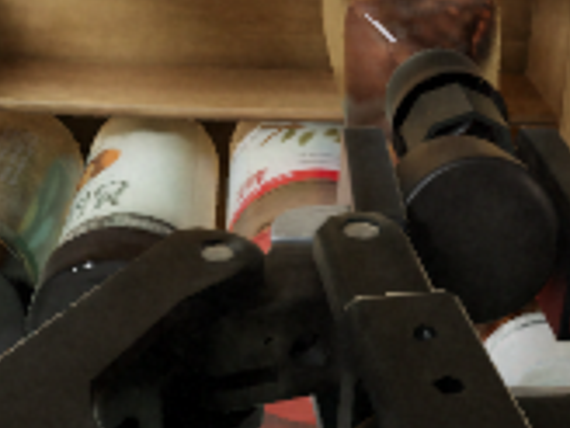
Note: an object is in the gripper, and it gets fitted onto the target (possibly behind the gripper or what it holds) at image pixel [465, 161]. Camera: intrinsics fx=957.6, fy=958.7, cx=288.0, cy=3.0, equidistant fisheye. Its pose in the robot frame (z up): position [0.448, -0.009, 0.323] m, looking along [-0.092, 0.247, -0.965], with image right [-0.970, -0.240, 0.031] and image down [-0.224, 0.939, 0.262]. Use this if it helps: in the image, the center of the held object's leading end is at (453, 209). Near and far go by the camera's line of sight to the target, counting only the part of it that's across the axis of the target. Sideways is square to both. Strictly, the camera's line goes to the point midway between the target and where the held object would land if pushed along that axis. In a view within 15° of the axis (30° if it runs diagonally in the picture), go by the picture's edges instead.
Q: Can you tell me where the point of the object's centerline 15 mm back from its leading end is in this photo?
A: (471, 234)
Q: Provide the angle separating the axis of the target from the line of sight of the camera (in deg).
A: 27.5
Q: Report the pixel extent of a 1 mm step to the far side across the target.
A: 4.5
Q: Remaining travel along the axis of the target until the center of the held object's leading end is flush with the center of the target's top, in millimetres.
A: 26.4 mm
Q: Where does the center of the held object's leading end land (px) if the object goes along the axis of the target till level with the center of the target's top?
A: (427, 147)
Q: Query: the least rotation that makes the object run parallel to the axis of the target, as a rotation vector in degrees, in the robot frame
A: [-12, -3, 0]
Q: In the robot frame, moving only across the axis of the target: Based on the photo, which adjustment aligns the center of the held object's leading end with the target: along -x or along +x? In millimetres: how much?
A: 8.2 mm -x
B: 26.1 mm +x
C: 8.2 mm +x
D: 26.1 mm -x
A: A
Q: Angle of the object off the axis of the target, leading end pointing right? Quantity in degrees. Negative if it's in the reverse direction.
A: -5.2
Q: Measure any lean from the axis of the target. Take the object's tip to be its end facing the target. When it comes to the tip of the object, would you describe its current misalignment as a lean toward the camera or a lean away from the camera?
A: Away
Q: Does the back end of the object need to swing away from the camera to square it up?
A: Yes
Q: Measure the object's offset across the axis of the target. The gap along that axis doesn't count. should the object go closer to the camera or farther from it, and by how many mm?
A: farther from the camera, 6.2 mm
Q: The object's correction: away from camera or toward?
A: Away from the camera.
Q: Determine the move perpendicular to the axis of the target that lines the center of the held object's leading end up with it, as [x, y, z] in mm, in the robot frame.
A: [-8.2, 1.3, 0.0]
